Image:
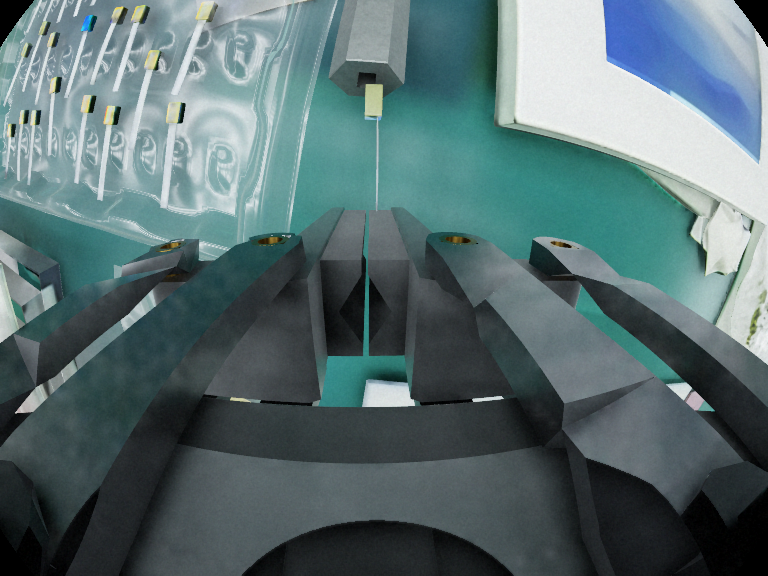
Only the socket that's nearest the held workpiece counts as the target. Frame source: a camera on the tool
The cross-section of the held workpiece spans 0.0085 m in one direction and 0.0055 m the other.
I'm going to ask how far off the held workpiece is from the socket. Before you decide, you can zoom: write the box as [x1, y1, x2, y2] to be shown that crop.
[320, 40, 450, 170]
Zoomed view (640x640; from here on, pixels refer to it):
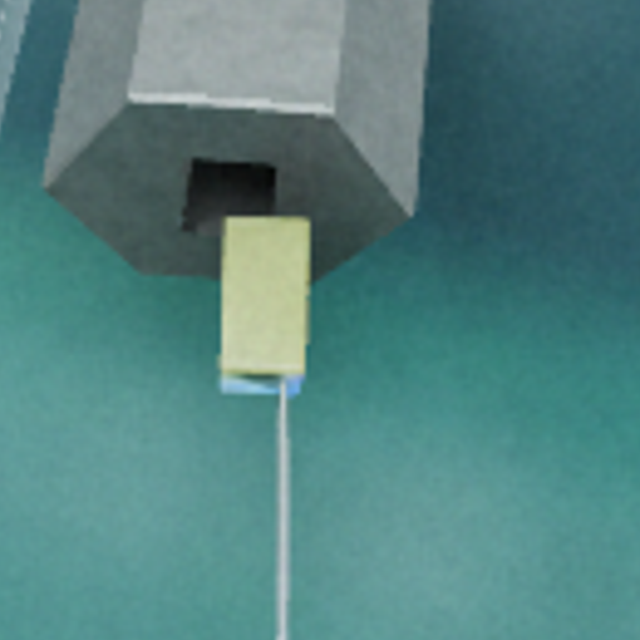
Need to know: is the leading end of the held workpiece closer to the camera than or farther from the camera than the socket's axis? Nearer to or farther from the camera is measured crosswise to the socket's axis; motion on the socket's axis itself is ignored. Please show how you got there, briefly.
Leading end at x=265, y=229, socket at x=226, y=199
Gap along the axis ≈ 1.3 mm
Pushed straight in, it lands at x=267, y=215
Its miss has a component of 11.1 px farther from the camera
Scale that way ≈ 7.9 px/mm
Offset = 11.1 / 7.9 = 1.4 mm
Answer: Farther
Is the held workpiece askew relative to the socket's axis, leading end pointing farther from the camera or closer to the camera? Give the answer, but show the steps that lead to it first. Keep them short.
If it were straight, the held workpiece would be seen about 56° from end-on
It's seen about 74° from end-on
Its tail end leans 74 - 56 = 18° farther from the camera, so its leading end points closer to the camera
Answer: Closer
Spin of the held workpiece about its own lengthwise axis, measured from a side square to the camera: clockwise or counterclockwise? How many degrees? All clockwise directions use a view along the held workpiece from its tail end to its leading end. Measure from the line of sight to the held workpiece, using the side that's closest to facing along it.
1 degree clockwise
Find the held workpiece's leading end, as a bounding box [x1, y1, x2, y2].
[224, 212, 309, 245]
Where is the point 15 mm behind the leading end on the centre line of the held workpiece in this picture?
x=259, y=434
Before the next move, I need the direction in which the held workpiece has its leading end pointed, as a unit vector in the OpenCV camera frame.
[0.03, -0.93, -0.36]
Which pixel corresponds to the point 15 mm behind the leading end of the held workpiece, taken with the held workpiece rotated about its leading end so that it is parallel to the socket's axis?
x=244, y=412
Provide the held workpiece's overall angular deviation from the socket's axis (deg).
19
